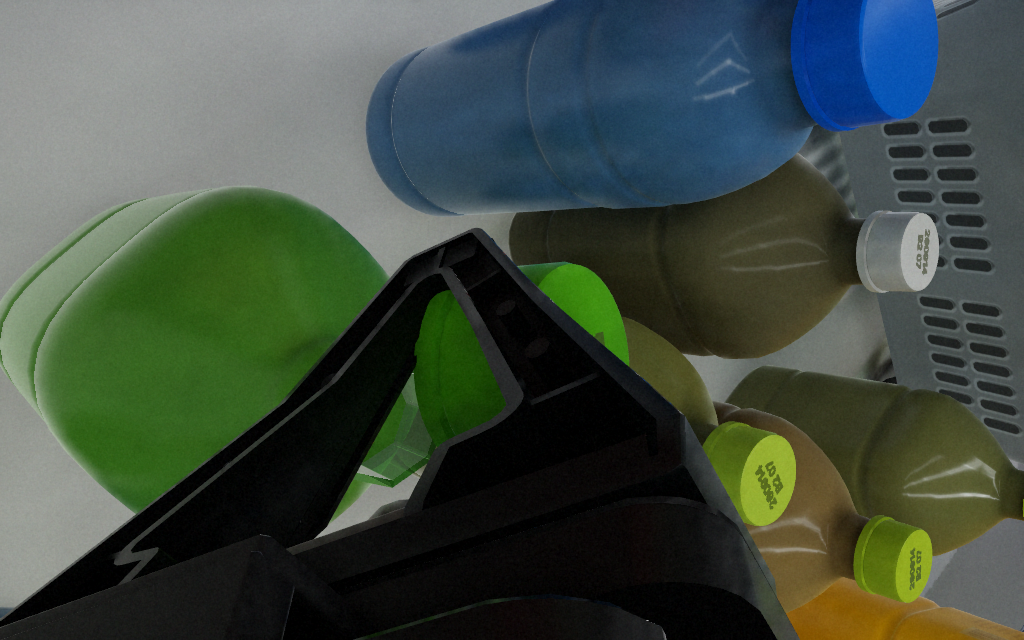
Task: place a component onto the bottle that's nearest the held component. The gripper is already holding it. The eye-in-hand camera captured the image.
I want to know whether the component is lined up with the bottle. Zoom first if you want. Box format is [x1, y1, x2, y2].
[120, 110, 650, 640]
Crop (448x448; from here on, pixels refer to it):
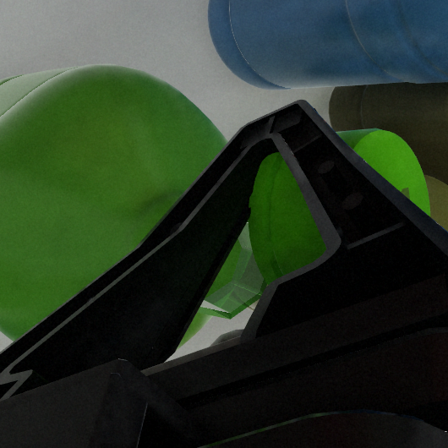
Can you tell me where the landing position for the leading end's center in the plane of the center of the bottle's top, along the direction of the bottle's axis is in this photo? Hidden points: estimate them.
(222, 199)
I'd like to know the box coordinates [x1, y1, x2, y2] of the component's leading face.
[248, 132, 358, 306]
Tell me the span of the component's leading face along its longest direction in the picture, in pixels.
175 px
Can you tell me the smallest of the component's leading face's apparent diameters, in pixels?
110 px
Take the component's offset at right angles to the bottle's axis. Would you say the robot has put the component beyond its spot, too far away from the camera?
No
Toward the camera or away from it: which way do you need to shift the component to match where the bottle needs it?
Away
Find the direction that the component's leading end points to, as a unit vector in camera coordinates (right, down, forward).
[-0.80, 0.06, 0.60]
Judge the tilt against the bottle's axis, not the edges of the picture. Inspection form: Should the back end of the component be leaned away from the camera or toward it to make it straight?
The back end should be leaned 13° toward the camera.
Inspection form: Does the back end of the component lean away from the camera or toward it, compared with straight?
The back end leans 13° away from the camera.
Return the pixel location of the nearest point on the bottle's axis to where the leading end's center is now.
(314, 297)
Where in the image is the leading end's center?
(308, 218)
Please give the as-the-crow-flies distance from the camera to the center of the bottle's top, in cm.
15.9 cm
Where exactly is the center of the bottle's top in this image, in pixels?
(227, 264)
